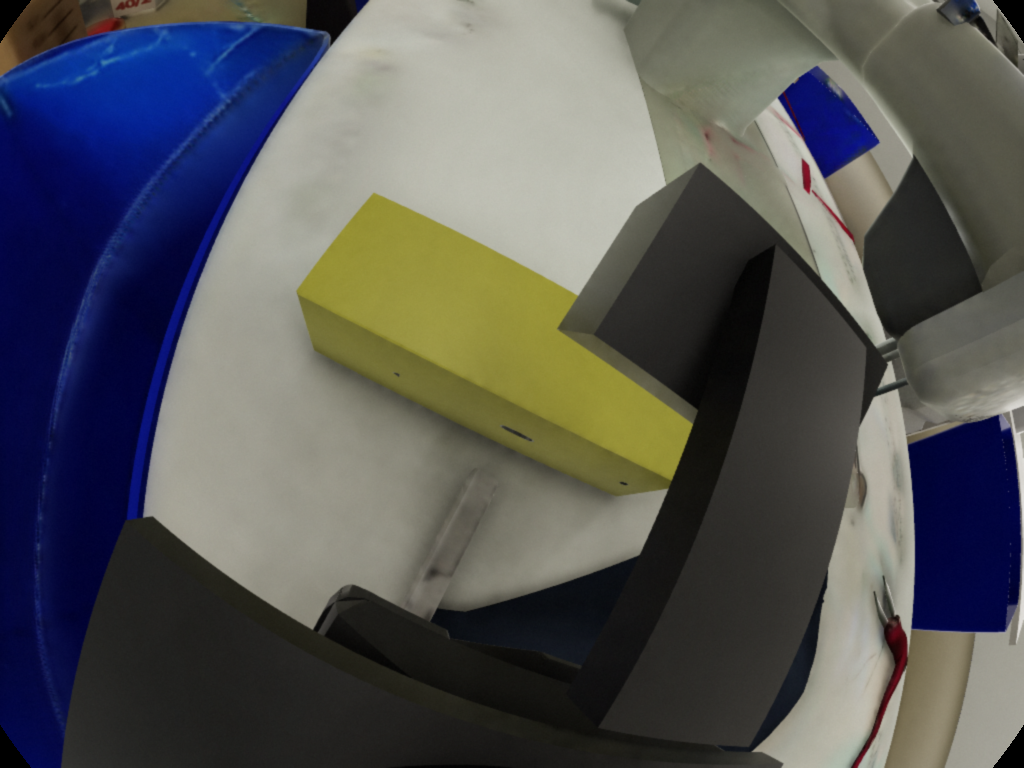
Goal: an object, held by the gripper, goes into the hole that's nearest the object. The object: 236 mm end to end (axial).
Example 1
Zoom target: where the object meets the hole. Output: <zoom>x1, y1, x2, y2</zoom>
<zoom>390, 390, 610, 610</zoom>
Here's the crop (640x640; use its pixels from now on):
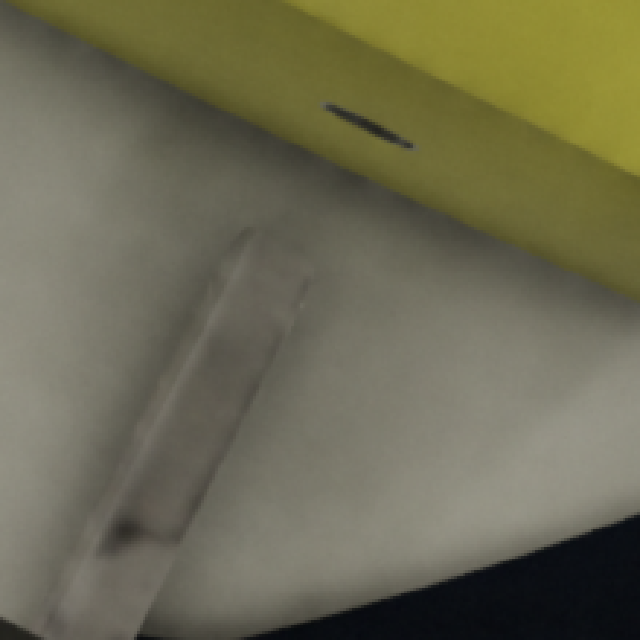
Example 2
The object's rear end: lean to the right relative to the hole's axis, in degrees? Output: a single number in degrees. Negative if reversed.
-4
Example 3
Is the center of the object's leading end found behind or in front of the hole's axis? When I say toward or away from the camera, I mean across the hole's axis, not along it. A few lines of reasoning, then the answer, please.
Leading end at (281, 246), hole at (368, 126)
Gap along the axis ≈ 18.2 mm
Pushed straight in, it lands at (333, 119)
Its miss has a component of 6.5 px away from the viewer
Scale that way ≈ 2.35 px/mm
Offset = 6.5 / 2.35 = 2.8 mm
So: behind
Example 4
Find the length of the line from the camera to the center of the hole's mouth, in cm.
15.8 cm
